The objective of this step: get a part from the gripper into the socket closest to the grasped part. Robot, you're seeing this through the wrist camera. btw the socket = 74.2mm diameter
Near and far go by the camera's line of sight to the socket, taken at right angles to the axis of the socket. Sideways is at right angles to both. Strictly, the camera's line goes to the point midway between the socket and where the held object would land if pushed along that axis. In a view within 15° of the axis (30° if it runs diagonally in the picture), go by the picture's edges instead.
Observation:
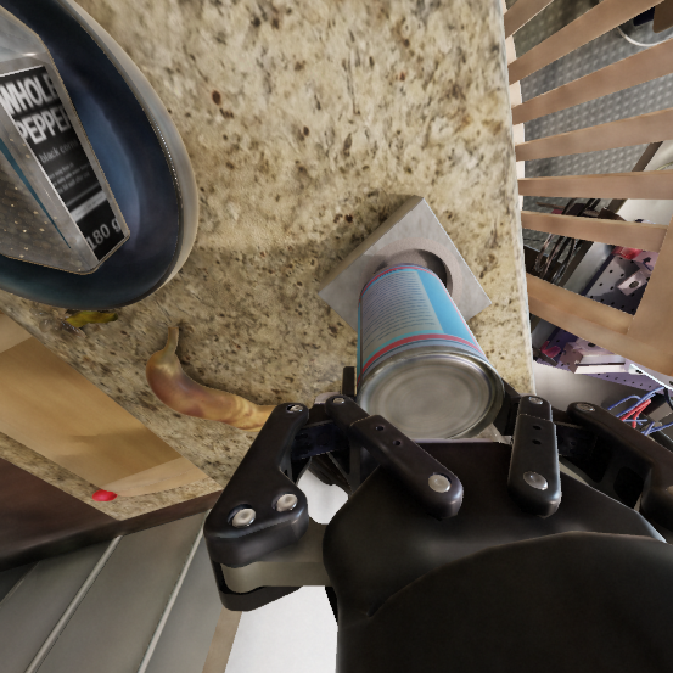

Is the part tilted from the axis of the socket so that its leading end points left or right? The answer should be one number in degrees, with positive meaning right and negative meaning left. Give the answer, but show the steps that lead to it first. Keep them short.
Leading end at (401, 305)
50 mm back along its center line: (410, 339)
If it were straight, that would be at (412, 334)
The difference has a component of 3.9 px left
At about 1.49 px/mm, that's 3.9 / 1.49 = 2.6 mm
Its tail end leans asin(2.6 / 50) = 3° that way, so its leading end points right
So: 3
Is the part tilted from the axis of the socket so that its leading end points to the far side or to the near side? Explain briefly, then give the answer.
Leading end at (401, 305)
50 mm back along its center line: (410, 339)
If it were straight, that would be at (412, 334)
The difference has a component of 3.6 px to the far side
At about 1.26 px/mm, that's 3.6 / 1.26 = 2.9 mm
Its tail end leans asin(2.9 / 50) = 3° that way, so its leading end points to the near side
So: Near side
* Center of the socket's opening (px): (410, 293)
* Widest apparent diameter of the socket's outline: 87 px
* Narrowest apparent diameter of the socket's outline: 78 px
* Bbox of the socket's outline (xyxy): [368, 248, 452, 330]
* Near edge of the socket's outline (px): (394, 253)
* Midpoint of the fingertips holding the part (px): (414, 376)
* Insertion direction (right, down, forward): [-0.05, -0.54, 0.84]
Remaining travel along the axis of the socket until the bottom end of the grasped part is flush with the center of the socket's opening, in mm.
Hard to tell from this far: probably 3 to 29 mm. A closer look would help.
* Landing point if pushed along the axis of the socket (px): (398, 297)
